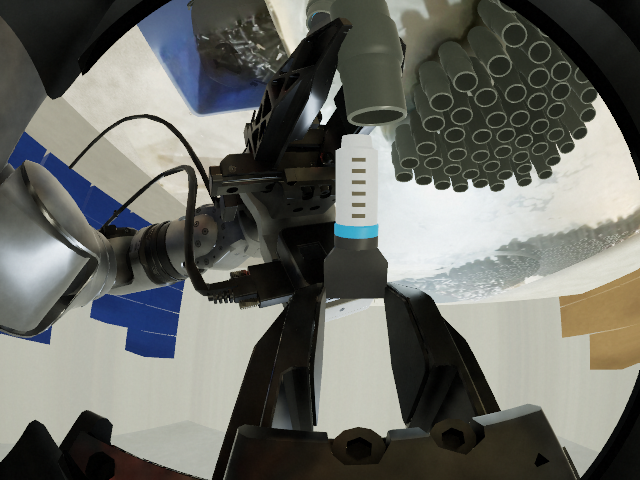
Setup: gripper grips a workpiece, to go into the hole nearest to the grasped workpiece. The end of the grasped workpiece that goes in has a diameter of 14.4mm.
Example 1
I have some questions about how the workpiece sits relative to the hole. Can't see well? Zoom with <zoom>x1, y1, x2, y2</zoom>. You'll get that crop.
<zoom>250, 40, 470, 260</zoom>
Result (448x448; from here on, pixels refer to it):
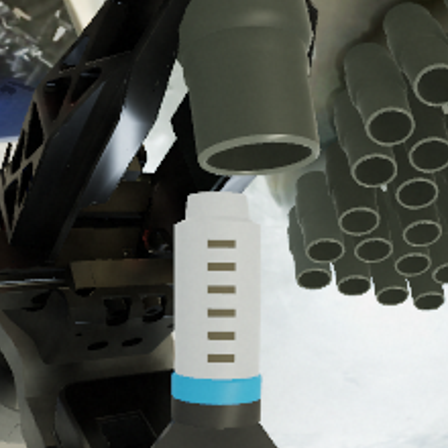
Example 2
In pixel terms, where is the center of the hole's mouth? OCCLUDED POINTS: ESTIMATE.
[259, 160]
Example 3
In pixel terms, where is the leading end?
[217, 196]
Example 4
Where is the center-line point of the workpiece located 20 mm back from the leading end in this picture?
[217, 313]
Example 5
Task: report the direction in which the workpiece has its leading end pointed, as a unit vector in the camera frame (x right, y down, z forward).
[-0.01, -0.98, -0.22]
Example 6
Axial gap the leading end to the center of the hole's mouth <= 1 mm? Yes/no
No
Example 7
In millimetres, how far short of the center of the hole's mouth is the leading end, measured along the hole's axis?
5.8 mm
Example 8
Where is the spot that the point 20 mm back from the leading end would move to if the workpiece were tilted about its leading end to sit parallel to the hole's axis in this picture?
[230, 313]
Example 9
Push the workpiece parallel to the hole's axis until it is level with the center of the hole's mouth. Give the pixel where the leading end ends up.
[213, 164]
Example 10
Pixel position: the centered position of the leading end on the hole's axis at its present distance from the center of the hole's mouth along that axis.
[264, 192]
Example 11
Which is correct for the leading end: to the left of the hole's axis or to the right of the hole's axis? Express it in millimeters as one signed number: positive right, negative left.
-7.9
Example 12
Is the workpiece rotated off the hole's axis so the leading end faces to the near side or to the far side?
Near side
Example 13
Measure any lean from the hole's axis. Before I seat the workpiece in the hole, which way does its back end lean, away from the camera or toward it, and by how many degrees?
Away from the camera, by 4 degrees.
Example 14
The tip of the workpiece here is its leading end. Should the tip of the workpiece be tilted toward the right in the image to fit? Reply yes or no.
no
